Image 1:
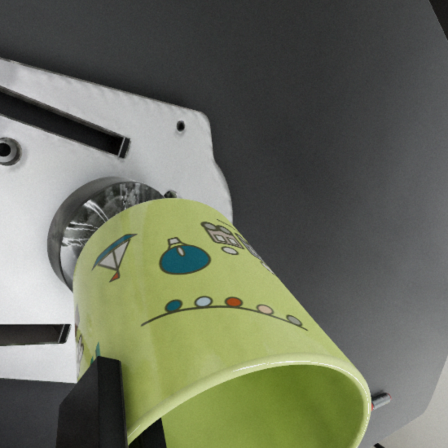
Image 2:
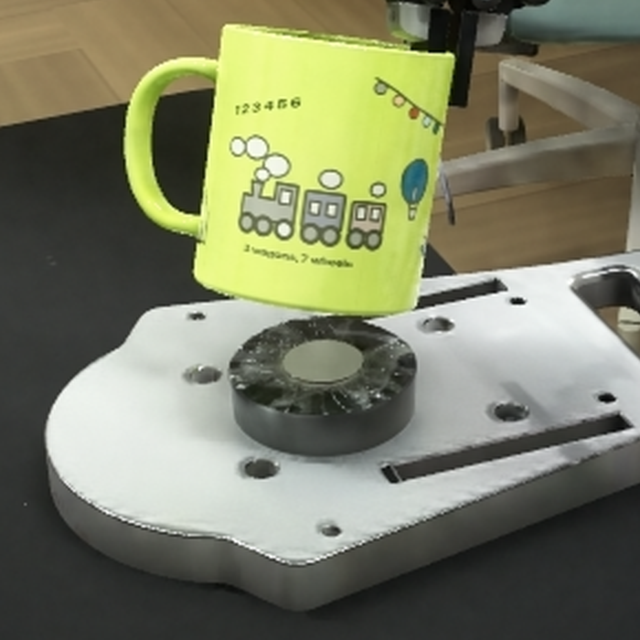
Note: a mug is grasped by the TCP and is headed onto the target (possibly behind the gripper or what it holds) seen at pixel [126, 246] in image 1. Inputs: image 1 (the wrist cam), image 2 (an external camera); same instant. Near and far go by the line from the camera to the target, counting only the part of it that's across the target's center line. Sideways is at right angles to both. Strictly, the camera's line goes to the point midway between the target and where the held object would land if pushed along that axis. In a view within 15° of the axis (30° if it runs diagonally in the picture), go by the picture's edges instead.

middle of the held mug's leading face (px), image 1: [162, 274]
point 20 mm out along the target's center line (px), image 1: [147, 259]
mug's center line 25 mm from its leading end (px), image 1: [175, 307]
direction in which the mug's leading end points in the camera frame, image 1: [-0.31, -0.44, 0.84]
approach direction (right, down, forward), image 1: [-0.64, -0.26, 0.72]
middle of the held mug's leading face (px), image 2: [304, 293]
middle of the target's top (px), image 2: [322, 362]
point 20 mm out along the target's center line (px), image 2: [320, 317]
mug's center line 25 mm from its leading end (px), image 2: [313, 227]
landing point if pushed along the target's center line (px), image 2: [307, 360]
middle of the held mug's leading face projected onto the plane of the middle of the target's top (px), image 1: [131, 254]
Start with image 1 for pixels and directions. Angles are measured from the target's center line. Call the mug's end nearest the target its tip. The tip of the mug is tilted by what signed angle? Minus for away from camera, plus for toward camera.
-11°
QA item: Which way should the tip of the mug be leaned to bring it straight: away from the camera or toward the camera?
The tip should be leaned 11° toward the camera.
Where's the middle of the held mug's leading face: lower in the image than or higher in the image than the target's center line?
lower
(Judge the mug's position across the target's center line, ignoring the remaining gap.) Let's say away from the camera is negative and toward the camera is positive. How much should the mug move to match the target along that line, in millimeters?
+6 mm
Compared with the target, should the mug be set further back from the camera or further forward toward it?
Further forward
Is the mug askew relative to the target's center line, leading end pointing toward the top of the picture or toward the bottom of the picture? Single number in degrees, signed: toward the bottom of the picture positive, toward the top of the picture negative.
-20
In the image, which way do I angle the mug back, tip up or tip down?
Tip down
